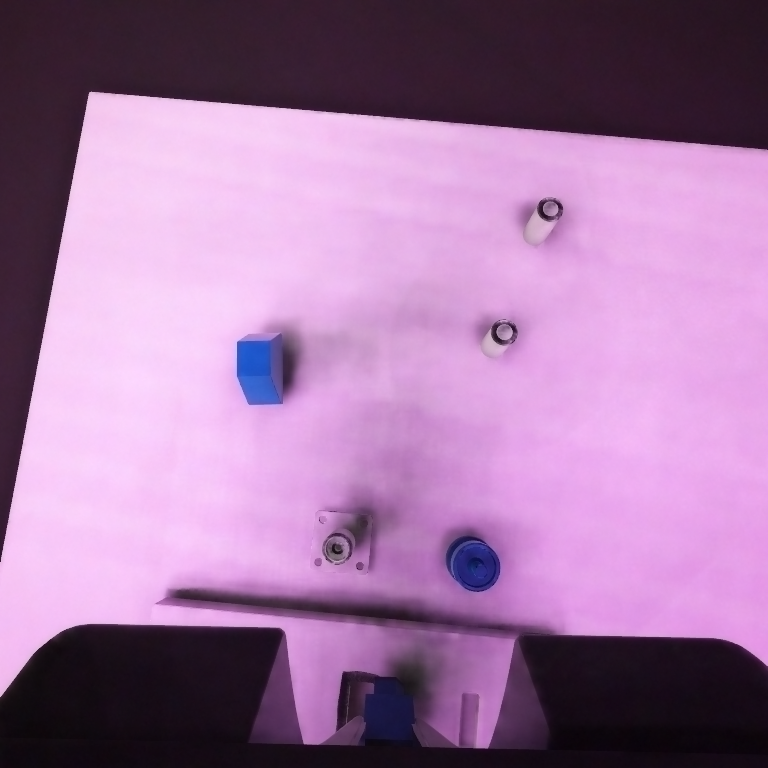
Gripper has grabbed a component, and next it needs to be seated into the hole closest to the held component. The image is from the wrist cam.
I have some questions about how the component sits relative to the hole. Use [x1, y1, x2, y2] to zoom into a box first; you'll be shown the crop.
[300, 598, 470, 768]
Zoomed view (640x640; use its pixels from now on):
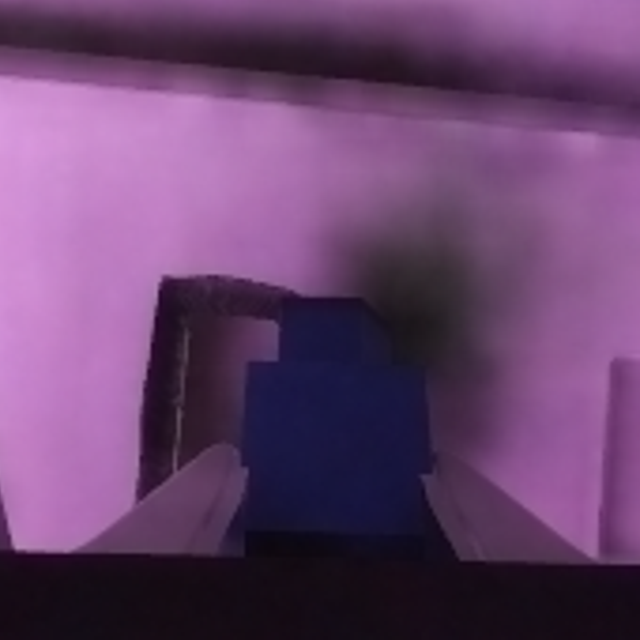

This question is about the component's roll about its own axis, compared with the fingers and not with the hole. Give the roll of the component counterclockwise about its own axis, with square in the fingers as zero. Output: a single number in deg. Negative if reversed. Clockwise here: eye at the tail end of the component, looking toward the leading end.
-1

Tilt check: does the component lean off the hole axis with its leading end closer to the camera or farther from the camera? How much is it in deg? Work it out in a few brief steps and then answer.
Leading end at [332, 406]
10 mm back along its center line: [332, 503]
If it were straight, that would be at [334, 464]
The difference has a component of 41.5 px farther from the camera
At about 16.16 px/mm, that's 41.5 / 16.16 = 2.6 mm
Its tail end leans asin(2.6 / 10) = 15° that way, so its leading end points closer to the camera
So: 15 degrees closer

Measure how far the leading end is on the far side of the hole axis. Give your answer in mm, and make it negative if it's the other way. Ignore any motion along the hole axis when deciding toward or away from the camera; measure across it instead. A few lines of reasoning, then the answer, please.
Leading end at [332, 406], hole at [241, 450]
Gap along the axis ≈ 3.9 mm
Pushed straight in, it lands at [332, 385]
Its miss has a component of 68.4 px closer to the camera
Scale that way ≈ 14.74 px/mm
Offset = 68.4 / 14.74 = 4.6 mm
So: -4.6

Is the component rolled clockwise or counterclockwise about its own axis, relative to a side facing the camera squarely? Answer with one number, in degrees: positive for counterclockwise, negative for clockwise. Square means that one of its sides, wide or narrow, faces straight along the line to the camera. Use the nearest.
-1

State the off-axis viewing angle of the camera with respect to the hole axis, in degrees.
21
